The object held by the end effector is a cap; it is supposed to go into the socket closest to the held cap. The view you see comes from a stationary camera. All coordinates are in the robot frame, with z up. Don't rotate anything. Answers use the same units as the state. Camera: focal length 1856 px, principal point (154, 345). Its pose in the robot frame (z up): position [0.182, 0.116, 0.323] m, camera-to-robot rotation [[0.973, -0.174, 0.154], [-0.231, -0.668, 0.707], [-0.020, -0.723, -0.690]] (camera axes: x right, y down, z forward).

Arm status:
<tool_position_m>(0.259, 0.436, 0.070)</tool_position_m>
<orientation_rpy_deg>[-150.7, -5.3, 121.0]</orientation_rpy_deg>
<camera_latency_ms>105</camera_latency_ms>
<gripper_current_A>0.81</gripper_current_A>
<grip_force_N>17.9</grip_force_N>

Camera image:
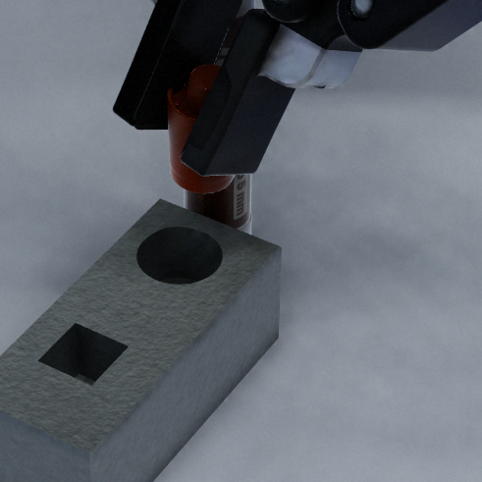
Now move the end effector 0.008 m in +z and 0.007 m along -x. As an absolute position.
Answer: (0.252, 0.436, 0.078)
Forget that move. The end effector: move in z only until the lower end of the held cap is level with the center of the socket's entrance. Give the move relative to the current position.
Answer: (0.000, 0.000, -0.027)
